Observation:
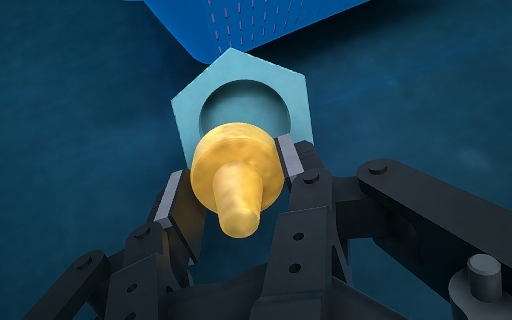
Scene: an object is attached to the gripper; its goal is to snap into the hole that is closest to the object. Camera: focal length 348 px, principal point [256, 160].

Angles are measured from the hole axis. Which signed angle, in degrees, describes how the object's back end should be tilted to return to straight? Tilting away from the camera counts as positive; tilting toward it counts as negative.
-10°

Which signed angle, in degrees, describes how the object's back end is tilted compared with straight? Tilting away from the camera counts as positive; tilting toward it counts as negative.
+10°

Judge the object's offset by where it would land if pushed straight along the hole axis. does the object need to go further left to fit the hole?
no

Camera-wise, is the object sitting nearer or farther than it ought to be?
farther
